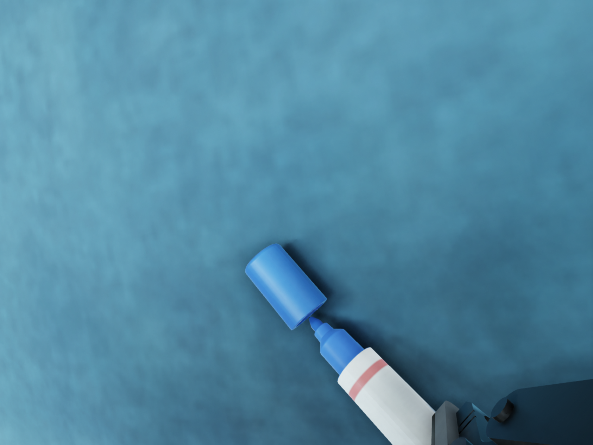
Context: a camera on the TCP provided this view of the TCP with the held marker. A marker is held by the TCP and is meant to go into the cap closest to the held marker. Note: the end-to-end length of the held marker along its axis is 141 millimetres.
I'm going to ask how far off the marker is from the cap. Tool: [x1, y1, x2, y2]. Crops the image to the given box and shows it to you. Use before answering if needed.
[260, 290, 360, 390]
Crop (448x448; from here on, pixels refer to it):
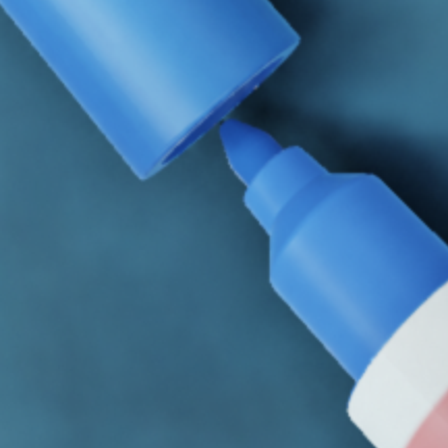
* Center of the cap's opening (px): x=222, y=110
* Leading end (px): x=224, y=124
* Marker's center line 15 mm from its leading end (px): x=337, y=243
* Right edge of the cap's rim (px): x=281, y=58
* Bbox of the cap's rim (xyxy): [163, 58, 281, 163]
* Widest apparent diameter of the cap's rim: 157 px
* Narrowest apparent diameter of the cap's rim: 10 px
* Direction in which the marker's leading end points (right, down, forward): [-0.64, -0.56, 0.53]
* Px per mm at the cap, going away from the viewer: 0.7
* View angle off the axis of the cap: 87°
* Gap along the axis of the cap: 1 mm
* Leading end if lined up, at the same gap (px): x=228, y=117
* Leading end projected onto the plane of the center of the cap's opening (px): x=219, y=117
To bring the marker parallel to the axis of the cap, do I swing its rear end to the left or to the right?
Left
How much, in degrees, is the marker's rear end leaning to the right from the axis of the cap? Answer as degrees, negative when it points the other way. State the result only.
+3
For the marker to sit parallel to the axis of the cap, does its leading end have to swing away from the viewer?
No
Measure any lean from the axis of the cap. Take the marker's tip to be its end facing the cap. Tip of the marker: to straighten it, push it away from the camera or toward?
Toward
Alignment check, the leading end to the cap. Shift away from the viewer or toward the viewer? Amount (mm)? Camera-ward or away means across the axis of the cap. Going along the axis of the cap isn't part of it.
Unclear from this view: probably between 11 mm toward and 2 mm away. A closer look or another angle would help.
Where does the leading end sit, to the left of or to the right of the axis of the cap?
Left
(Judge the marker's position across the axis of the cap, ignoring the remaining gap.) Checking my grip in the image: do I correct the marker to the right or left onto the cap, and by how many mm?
Right, 1 mm
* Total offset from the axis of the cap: 4 mm
